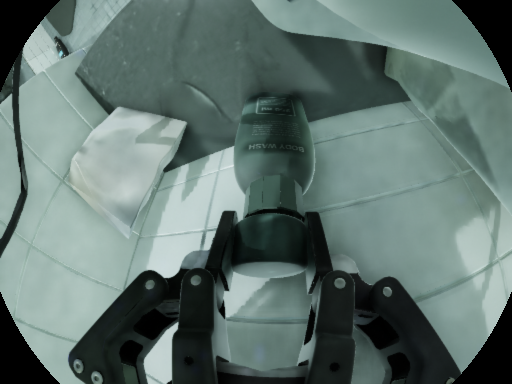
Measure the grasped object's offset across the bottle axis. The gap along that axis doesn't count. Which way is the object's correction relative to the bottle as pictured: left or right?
Right
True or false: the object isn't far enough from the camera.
False
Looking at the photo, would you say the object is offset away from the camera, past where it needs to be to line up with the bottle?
Yes
